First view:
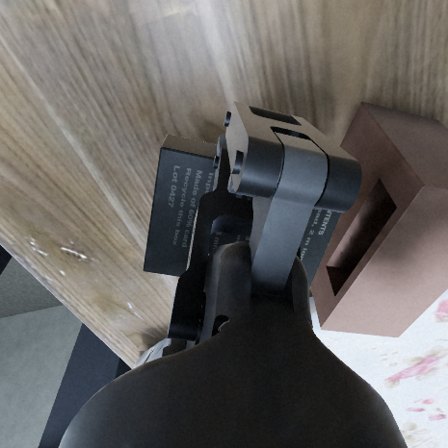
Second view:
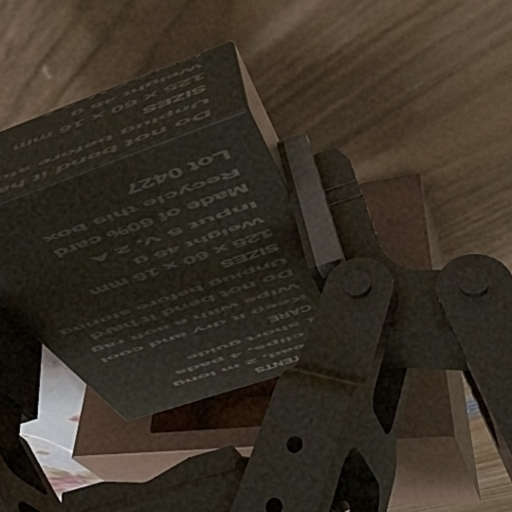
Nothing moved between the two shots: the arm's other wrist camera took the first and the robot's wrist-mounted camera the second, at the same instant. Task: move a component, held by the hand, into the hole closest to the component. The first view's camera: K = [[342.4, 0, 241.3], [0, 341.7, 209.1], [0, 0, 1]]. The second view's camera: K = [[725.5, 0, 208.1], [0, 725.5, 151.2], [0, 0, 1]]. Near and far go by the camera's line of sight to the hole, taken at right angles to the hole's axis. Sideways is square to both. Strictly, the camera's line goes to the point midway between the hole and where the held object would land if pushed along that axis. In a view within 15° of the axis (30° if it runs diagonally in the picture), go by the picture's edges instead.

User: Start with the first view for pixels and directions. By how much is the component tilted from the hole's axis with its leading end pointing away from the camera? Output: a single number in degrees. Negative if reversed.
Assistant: -1
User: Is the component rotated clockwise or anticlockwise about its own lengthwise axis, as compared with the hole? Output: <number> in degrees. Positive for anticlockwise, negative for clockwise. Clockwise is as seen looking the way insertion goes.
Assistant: 12
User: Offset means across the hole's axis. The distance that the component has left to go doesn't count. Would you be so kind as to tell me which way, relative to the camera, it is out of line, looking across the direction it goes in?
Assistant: Away from the camera
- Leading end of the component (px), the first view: (322, 235)
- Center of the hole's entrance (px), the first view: (355, 241)
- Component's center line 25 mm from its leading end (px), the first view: (279, 227)
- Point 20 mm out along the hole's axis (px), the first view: (322, 236)
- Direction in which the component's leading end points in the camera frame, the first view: [0.97, 0.18, 0.16]
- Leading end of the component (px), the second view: (236, 351)
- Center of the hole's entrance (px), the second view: (261, 385)
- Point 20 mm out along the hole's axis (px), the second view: (238, 356)
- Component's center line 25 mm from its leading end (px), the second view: (203, 306)
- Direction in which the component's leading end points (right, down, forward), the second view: [0.37, 0.65, 0.66]
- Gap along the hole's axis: 19.4 mm
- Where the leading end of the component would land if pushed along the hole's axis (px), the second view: (258, 380)
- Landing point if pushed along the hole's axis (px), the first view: (353, 240)
